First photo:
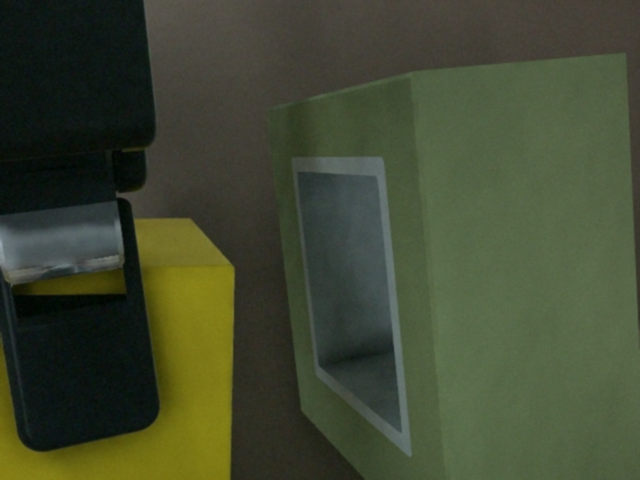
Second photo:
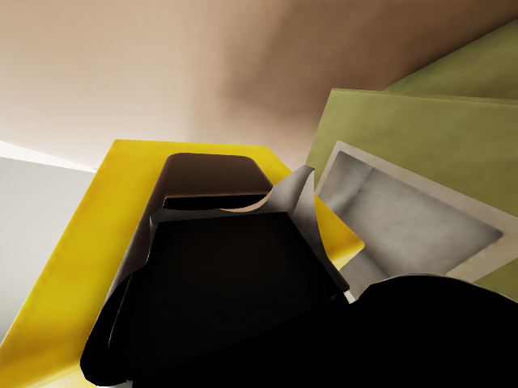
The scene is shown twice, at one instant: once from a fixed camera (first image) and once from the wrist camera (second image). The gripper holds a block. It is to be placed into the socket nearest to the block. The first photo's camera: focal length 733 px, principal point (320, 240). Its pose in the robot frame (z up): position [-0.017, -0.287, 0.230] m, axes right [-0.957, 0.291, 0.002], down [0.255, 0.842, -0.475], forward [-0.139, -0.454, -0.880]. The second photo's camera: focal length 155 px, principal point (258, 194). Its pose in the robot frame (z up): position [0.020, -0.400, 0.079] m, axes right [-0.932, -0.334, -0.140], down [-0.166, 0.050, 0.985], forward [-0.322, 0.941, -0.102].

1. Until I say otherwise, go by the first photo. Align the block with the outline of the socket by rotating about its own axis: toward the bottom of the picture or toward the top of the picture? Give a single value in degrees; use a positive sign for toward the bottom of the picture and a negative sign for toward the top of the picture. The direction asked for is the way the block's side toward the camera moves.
-5

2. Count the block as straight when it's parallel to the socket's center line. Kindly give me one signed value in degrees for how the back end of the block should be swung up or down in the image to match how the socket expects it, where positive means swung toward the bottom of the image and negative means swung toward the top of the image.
+7°

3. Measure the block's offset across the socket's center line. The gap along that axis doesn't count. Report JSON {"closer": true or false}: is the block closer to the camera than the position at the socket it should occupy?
{"closer": true}

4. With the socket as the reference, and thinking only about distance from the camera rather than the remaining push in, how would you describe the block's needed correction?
Further from the camera

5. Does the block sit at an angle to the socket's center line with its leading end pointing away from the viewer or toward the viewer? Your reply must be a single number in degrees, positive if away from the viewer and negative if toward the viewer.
+1

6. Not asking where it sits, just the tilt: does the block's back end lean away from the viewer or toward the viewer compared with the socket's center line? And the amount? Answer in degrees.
1 degree toward

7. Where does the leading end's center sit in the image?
(209, 352)

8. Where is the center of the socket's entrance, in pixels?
(343, 287)

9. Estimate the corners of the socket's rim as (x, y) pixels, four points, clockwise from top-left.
(296, 171), (377, 176), (402, 435), (318, 365)

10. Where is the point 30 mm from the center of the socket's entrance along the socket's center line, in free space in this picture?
(209, 311)

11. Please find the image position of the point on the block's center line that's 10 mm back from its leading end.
(159, 356)

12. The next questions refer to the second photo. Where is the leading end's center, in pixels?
(277, 227)

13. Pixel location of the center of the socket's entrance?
(353, 228)

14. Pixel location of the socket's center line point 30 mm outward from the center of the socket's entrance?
(293, 237)

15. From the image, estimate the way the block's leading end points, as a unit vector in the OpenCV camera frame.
[0.89, -0.10, 0.44]

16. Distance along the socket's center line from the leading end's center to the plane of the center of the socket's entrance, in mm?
31.8 mm

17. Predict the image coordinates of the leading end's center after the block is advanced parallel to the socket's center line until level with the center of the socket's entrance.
(337, 220)

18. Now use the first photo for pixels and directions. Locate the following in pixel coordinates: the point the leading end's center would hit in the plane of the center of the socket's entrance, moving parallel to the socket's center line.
(351, 324)

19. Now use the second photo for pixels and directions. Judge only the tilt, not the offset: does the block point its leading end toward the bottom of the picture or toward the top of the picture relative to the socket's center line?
Up

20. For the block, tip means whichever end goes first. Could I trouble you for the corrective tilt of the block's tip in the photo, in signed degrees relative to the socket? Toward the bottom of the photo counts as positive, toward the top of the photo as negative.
+5°
